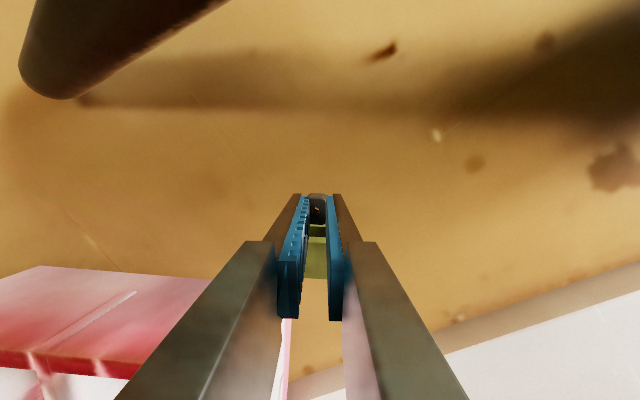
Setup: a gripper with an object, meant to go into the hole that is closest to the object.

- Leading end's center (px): [316, 221]
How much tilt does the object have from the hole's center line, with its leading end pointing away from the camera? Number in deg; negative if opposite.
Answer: -13
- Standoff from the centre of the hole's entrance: 11.8 mm
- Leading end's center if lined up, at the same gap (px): [316, 212]
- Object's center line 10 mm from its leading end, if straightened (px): [317, 203]
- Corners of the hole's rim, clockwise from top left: [306, 225], [326, 226], [326, 237], [305, 236]
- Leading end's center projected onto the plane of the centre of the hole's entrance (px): [316, 240]
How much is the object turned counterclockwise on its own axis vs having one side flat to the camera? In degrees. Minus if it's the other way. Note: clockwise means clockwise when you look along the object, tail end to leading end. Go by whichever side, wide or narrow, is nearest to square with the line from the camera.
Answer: -10
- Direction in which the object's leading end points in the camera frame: [0.00, 0.94, 0.33]
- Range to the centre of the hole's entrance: 9.9 cm
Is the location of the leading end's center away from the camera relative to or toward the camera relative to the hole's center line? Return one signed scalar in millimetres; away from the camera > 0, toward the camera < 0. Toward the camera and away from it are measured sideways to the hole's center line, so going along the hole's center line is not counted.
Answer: -6.6
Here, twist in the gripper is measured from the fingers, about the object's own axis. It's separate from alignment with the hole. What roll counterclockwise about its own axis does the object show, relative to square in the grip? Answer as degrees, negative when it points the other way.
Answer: -8
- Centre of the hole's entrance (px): [316, 231]
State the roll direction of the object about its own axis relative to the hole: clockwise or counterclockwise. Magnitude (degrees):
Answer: Clockwise, 6°
